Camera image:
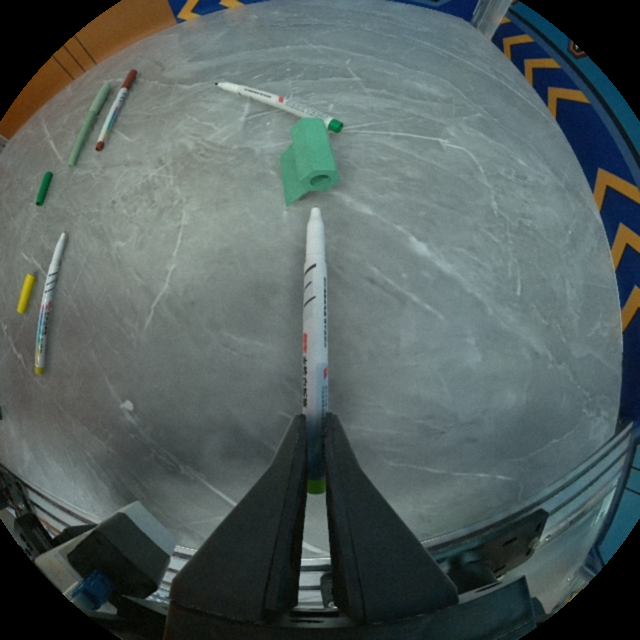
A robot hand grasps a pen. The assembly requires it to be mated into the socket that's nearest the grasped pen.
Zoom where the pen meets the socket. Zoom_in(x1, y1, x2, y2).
zoom_in(240, 140, 370, 270)
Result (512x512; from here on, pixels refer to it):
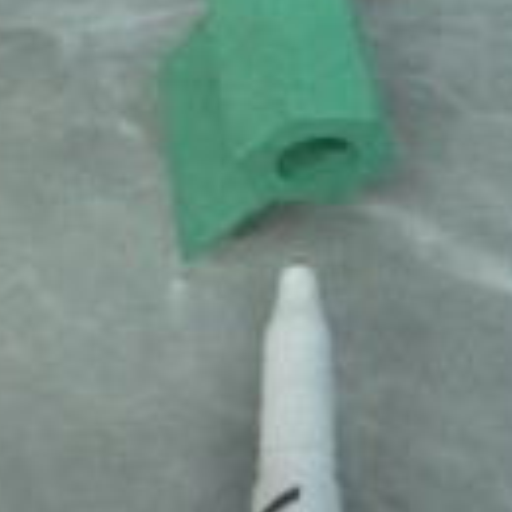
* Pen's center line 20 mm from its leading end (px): (297, 395)

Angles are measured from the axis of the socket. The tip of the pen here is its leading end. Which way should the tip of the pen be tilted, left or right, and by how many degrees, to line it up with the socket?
Left, 9 degrees

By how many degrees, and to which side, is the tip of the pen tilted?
9° to the right
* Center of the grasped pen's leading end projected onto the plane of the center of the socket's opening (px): (279, 162)
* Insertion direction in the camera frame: [-0.16, -0.98, 0.07]

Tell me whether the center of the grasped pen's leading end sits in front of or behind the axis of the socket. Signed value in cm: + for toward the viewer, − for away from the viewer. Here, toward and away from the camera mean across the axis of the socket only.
+0.1
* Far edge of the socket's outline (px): (321, 183)
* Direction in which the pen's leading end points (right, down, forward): [0.00, -0.98, 0.20]
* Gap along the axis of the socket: 1.6 cm

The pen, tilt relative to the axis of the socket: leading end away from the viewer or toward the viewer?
Away

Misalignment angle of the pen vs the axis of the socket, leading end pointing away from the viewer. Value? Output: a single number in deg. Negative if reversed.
+8
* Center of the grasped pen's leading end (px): (298, 260)
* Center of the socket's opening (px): (317, 161)
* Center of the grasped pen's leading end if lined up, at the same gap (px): (337, 258)
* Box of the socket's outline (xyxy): [275, 137, 358, 184]
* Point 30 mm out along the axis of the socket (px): (357, 357)
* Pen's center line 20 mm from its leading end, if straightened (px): (324, 402)
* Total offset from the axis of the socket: 0.5 cm
